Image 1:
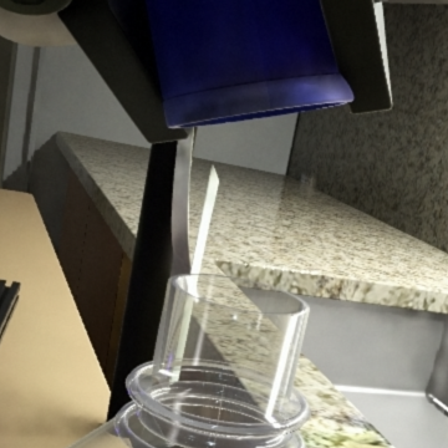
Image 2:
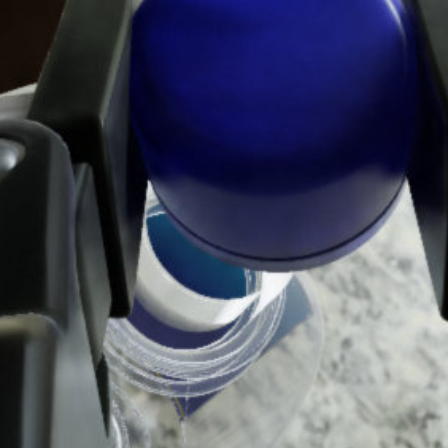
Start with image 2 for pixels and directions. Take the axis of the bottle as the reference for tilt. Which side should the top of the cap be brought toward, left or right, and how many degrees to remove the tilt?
Right, 21°
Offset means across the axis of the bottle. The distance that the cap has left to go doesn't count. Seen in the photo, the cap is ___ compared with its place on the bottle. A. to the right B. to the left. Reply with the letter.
B
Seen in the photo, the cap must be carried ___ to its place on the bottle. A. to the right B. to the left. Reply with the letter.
A
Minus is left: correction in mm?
1.8 mm
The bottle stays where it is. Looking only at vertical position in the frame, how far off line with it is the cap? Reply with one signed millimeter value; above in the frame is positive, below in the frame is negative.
-2.3 mm
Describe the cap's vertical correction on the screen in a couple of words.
Move it up
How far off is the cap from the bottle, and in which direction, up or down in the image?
2.3 mm down
